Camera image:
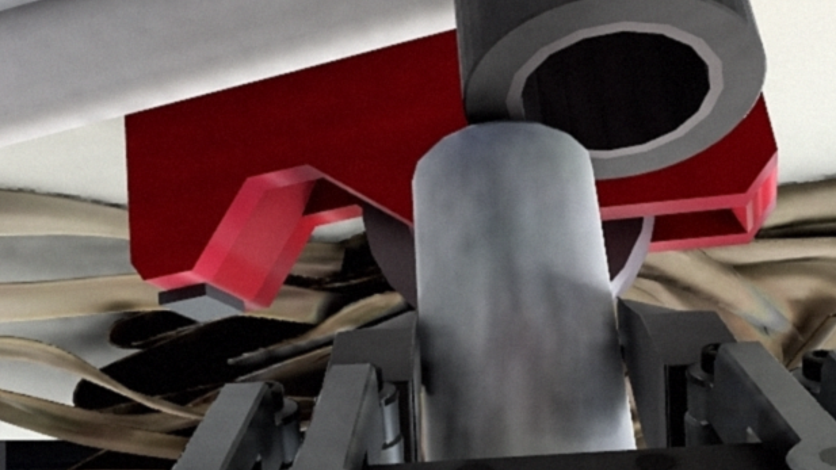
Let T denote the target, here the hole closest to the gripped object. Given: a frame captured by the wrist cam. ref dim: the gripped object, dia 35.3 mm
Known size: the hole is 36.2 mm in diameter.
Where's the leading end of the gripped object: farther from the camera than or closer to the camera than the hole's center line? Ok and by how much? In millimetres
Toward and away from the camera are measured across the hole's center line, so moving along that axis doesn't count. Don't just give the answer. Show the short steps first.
Leading end at (501, 165), hole at (615, 94)
Gap along the axis ≈ 2.3 mm
Pushed straight in, it lands at (500, 156)
Its miss has a component of 45.1 px farther from the camera
Scale that way ≈ 3.02 px/mm
Offset = 45.1 / 3.02 = 14.9 mm
=> 14.9 mm farther

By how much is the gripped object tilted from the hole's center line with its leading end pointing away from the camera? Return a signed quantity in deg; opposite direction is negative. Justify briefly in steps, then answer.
Leading end at (501, 165)
50 mm back along its center line: (525, 404)
If it were straight, that would be at (527, 401)
The difference has a component of 3.1 px farther from the camera
At about 2.46 px/mm, that's 3.1 / 2.46 = 1.3 mm
Its tail end leans asin(1.3 / 50) = 1° that way, so its leading end points closer to the camera
=> -1

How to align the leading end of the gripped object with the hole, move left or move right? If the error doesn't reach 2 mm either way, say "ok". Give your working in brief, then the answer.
Leading end at (501, 165), hole at (615, 94)
Gap along the axis ≈ 2.3 mm
Pushed straight in, it lands at (500, 156)
Its miss has a component of 121.9 px left
Scale that way ≈ 5.1 px/mm
Offset = 121.9 / 5.1 = 23.9 mm
=> Right

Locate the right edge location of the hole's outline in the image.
(711, 80)

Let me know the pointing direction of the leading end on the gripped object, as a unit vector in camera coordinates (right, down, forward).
[-0.08, -0.78, 0.62]
